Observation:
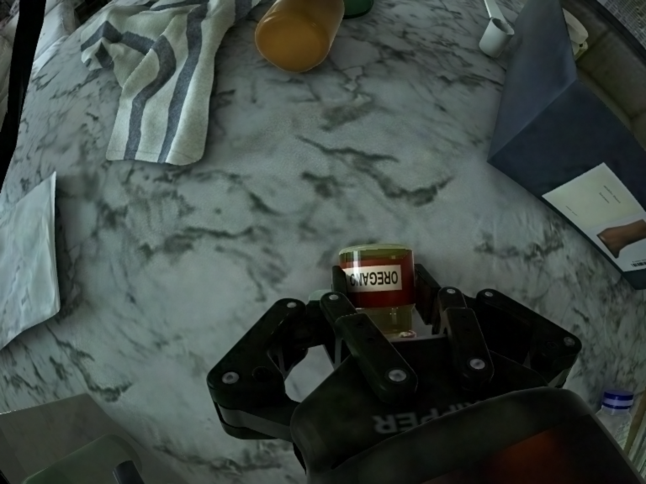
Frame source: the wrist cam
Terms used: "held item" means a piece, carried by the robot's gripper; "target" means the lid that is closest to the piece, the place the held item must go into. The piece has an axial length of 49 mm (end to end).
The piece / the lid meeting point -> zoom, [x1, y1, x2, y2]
[310, 230, 460, 380]
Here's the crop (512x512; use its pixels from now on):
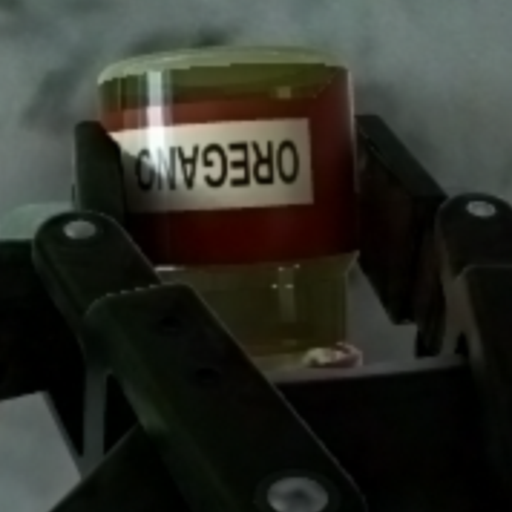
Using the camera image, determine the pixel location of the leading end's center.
[233, 339]
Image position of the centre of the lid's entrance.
[233, 355]
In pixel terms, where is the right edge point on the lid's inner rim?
[351, 349]
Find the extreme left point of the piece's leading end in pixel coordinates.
[119, 343]
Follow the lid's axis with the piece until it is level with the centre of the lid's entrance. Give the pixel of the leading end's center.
[234, 353]
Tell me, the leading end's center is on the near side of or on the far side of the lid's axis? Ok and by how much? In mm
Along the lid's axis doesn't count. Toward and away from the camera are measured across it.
Unclear from this view: probably between 1.0 mm to the near side and 14.0 mm to the far side. I'd look again from closer, or from another side.
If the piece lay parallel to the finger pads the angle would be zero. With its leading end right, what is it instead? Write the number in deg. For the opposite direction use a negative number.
+1
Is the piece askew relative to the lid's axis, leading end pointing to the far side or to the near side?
Far side
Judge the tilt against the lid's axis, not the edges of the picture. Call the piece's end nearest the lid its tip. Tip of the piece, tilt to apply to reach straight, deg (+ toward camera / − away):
2°
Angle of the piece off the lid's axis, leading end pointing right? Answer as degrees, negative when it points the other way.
+1
